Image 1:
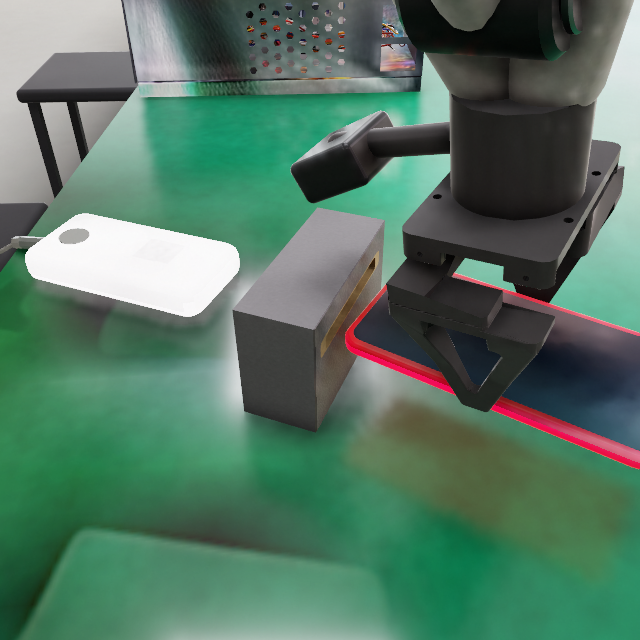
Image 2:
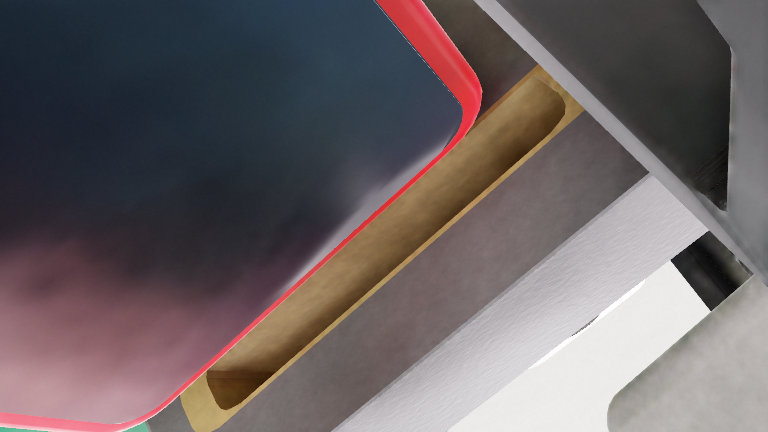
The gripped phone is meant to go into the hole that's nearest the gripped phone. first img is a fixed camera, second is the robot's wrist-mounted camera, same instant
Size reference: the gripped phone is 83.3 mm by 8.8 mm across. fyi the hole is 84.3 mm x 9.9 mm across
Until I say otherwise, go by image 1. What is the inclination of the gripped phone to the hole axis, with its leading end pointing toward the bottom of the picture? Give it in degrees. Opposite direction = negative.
-7

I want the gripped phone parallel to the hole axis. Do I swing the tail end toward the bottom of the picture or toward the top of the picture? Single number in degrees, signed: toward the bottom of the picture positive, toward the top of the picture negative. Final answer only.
-7

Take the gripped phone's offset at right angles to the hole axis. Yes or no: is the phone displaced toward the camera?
No

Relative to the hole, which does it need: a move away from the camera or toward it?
toward

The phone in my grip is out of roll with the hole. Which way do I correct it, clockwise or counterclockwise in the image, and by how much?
Clockwise, by 6°.

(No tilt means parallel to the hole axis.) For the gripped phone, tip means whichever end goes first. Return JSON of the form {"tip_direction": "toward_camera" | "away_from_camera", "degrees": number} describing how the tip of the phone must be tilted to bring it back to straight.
{"tip_direction": "toward_camera", "degrees": 8}

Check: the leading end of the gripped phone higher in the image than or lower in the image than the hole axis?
higher

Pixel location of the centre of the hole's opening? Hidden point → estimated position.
[352, 299]

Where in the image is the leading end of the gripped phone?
[374, 299]

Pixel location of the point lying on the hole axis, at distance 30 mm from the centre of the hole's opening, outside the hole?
[402, 310]

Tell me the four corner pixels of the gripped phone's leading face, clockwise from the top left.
[403, 260], [403, 270], [343, 343], [342, 332]

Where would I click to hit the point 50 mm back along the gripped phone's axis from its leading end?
[454, 328]

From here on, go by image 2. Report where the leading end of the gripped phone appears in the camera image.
[298, 264]

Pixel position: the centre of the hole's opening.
[369, 256]

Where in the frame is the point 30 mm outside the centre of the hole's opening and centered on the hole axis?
[257, 231]

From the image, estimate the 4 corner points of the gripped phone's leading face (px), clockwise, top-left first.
[131, 386], [449, 97], [479, 130], [152, 424]

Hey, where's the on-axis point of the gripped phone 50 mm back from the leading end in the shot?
[92, 165]

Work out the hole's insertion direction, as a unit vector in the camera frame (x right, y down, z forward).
[0.53, 0.16, 0.84]

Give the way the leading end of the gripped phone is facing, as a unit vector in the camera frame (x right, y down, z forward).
[0.39, 0.28, 0.88]

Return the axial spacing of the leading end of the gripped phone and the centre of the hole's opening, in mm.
12 mm

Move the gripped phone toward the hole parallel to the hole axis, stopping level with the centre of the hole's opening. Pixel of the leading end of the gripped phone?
[338, 271]

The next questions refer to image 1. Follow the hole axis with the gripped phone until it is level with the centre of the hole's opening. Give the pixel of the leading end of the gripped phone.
[356, 295]
